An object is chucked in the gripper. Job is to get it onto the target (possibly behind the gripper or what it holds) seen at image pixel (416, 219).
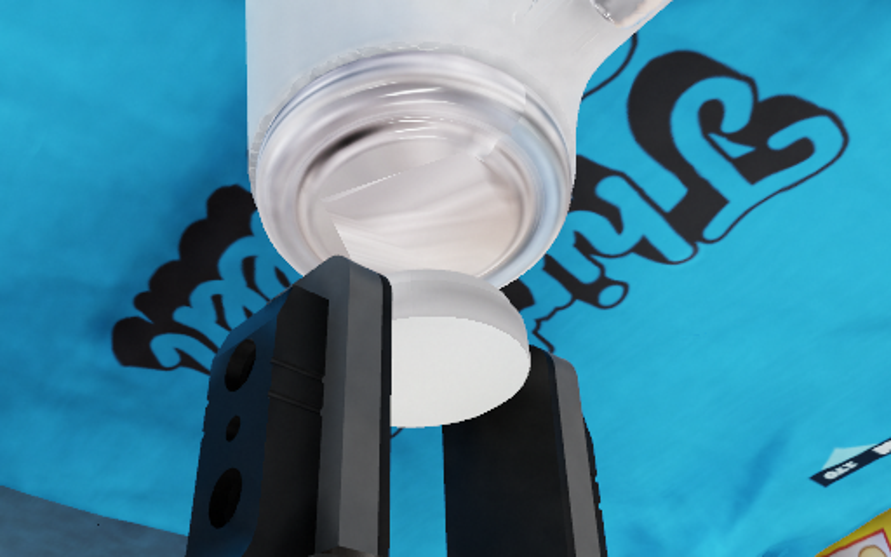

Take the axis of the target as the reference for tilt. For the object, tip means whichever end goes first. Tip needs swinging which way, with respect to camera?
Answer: Away from the camera.
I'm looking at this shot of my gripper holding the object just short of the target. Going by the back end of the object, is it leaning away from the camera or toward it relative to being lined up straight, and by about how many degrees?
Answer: Away from the camera, 6.7°
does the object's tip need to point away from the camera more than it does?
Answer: yes
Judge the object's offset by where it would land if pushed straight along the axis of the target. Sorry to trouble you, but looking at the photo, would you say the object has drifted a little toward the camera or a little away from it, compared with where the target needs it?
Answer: toward
